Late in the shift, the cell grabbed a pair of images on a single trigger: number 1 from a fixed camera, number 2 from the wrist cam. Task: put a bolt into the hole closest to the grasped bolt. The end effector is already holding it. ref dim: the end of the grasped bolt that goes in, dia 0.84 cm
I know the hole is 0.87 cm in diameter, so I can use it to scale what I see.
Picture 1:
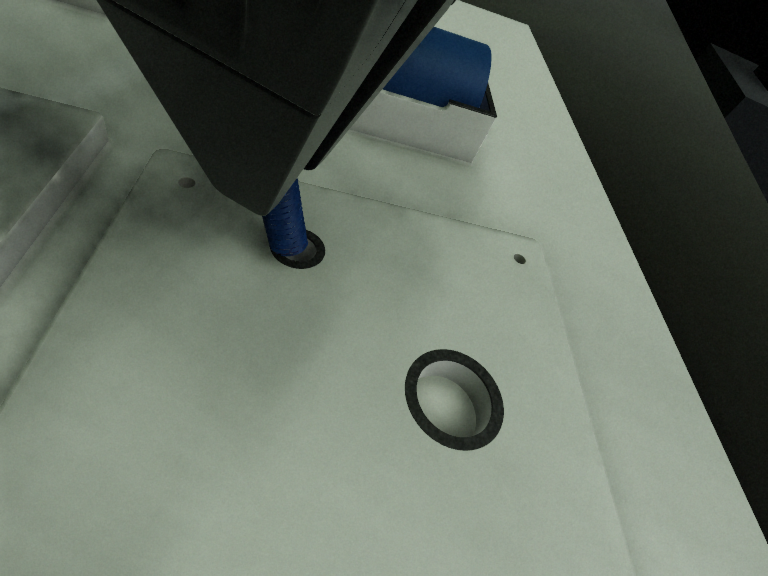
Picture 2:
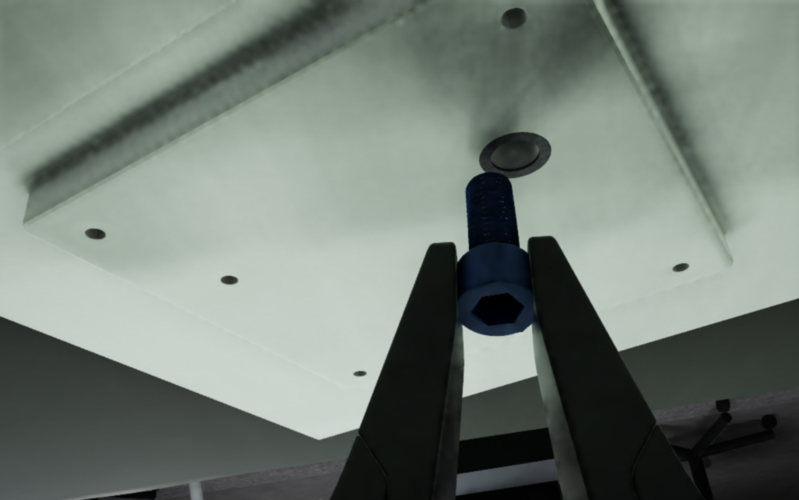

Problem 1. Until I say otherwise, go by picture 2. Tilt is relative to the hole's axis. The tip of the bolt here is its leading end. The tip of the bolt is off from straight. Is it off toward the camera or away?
away
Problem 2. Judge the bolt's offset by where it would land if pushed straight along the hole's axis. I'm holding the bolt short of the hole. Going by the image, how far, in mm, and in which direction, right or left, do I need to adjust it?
5.6 mm, right
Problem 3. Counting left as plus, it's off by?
5.6 mm
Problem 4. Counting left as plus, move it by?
-5.6 mm
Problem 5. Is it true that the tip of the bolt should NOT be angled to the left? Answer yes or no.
no
